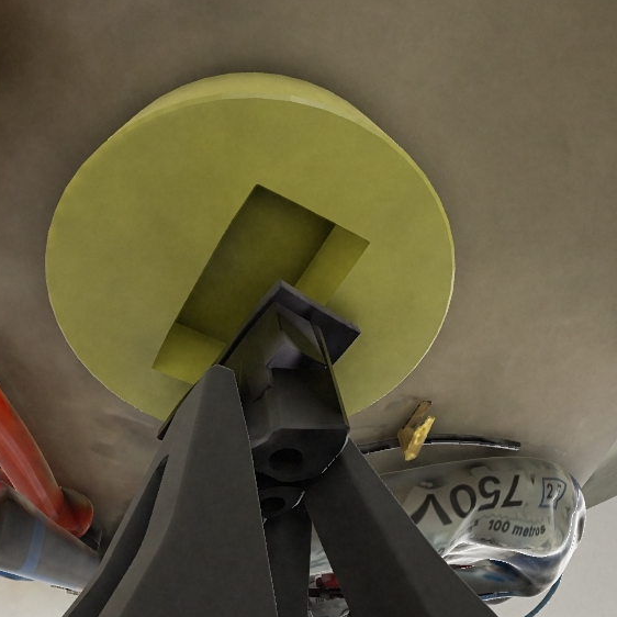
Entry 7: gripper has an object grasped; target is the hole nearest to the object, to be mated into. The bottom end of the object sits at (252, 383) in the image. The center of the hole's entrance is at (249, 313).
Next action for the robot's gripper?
Swing the object's rear end 6 degrees left and 8 degrees to the far side, pivoting on its leading end. Roll it 7 degrees counterclockwise, as seen from its rear end. Move the object 13.5 mm to the near side. Then slide it straight in.

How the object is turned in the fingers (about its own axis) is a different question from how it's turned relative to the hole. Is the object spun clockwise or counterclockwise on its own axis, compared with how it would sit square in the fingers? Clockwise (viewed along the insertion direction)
Clockwise

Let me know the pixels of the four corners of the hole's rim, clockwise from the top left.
(252, 181), (372, 242), (246, 403), (148, 367)

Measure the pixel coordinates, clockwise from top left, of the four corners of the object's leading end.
(276, 276), (359, 325), (233, 460), (155, 429)

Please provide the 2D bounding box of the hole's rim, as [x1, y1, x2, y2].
[148, 181, 372, 403]

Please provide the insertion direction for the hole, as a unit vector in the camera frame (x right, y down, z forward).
[0.05, -0.47, 0.88]

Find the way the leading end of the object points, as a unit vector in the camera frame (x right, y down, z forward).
[-0.06, -0.35, 0.93]

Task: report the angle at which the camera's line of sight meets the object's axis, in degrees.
40 degrees

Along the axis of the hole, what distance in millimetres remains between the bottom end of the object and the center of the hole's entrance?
3.9 mm
